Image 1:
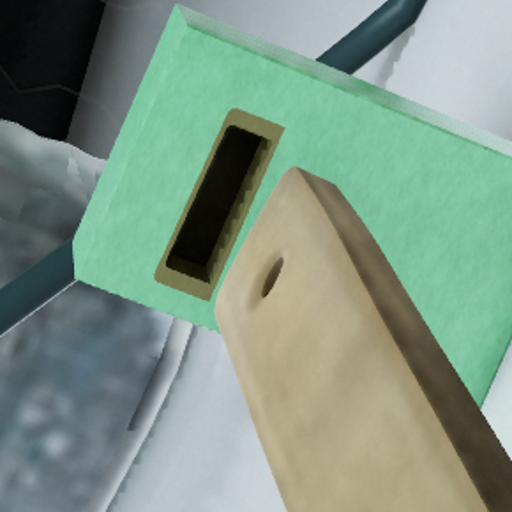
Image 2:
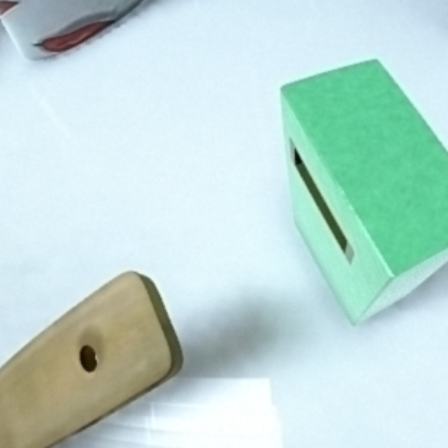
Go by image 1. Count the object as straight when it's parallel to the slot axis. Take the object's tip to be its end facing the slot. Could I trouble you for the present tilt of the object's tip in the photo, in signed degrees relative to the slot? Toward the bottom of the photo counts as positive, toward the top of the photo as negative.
-2°
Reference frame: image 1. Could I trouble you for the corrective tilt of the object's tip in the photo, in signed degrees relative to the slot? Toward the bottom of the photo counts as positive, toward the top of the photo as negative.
+2°
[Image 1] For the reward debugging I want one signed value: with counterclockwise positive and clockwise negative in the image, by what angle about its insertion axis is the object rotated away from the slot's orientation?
-4°
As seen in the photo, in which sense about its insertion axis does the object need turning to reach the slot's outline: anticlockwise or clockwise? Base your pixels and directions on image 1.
anticlockwise
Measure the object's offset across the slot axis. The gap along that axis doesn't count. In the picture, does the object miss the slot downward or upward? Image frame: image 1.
It misses upward in the picture.
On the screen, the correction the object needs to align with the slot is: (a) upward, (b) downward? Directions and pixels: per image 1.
(b) downward
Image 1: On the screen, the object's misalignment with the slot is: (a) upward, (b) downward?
(a) upward
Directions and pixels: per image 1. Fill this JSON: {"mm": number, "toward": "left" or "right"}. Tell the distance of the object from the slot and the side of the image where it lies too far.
{"mm": 3.1, "toward": "right"}
